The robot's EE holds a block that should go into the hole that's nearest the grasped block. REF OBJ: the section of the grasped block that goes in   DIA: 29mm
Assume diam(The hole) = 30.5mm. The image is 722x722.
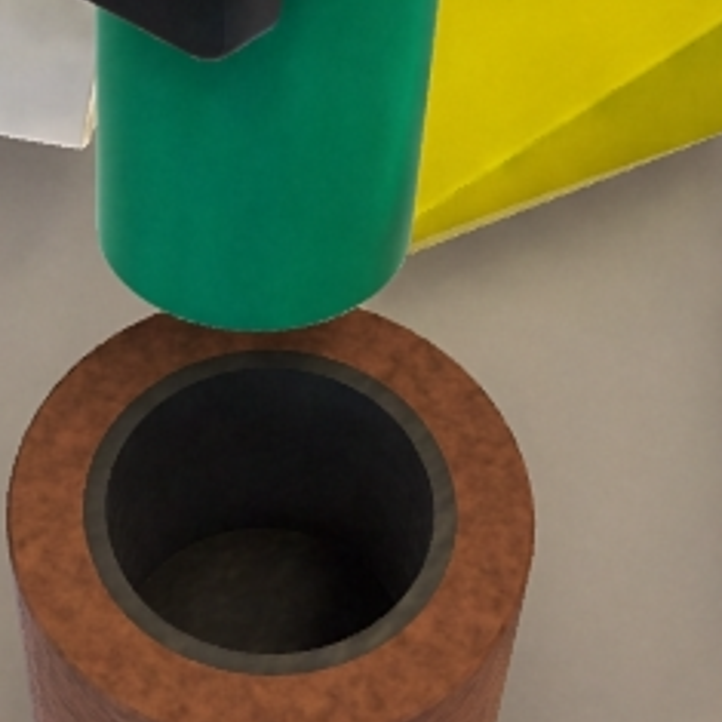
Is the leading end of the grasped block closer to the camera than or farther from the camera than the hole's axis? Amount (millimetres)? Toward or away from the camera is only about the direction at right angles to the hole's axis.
Farther, 19.1 mm

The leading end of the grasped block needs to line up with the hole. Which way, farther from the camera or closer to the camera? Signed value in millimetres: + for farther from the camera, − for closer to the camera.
-19.1

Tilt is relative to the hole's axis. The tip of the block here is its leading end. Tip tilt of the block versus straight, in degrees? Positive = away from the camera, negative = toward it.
-14°

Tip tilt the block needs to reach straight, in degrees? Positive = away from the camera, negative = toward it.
+14°

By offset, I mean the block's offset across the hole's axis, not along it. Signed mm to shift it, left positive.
-2.1 mm

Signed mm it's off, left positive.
2.1 mm

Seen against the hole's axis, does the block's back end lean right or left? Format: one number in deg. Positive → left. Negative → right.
-1
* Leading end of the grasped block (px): [253, 232]
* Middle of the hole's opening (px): [268, 505]
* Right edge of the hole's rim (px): [435, 511]
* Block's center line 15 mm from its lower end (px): [259, 100]
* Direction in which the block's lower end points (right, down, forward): [0.02, 0.75, 0.66]
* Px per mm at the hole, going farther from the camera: 9.4
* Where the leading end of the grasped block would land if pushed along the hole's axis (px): [251, 333]
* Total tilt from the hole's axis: 14°
